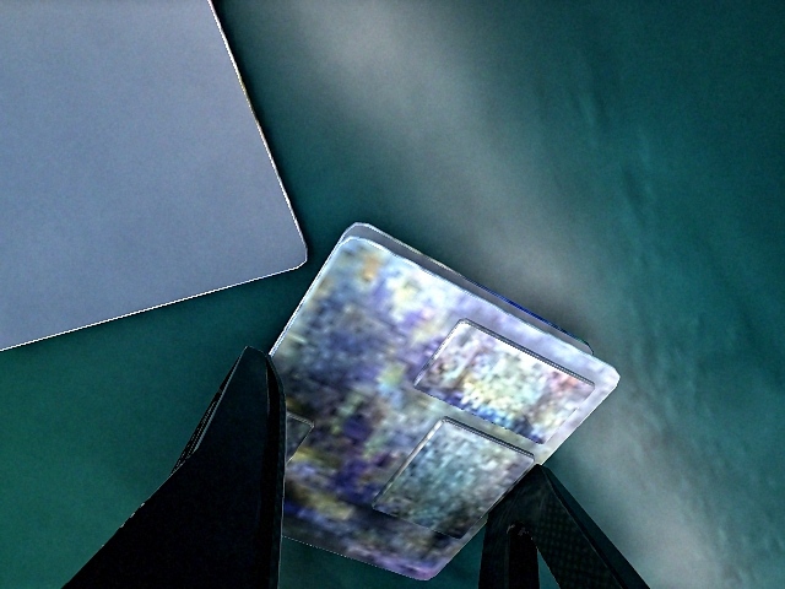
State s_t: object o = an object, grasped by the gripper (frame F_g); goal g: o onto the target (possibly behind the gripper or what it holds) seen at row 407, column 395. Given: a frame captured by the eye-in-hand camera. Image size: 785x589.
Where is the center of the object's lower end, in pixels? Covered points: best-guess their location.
(395, 437)

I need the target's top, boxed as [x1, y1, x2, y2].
[202, 215, 602, 542]

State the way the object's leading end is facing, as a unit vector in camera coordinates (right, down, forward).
[-0.08, -0.50, 0.86]

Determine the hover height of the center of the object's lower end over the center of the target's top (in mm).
14

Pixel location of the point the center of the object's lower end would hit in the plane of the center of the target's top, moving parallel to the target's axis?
(391, 391)

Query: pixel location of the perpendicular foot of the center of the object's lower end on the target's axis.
(399, 453)

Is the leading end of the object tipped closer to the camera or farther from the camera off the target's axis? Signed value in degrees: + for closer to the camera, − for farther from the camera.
0.4

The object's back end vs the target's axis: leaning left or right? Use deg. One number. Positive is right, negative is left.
1.4

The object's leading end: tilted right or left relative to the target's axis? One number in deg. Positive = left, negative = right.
1.4

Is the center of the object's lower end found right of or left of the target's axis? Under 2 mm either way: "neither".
neither

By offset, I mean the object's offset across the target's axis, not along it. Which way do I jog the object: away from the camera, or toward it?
away
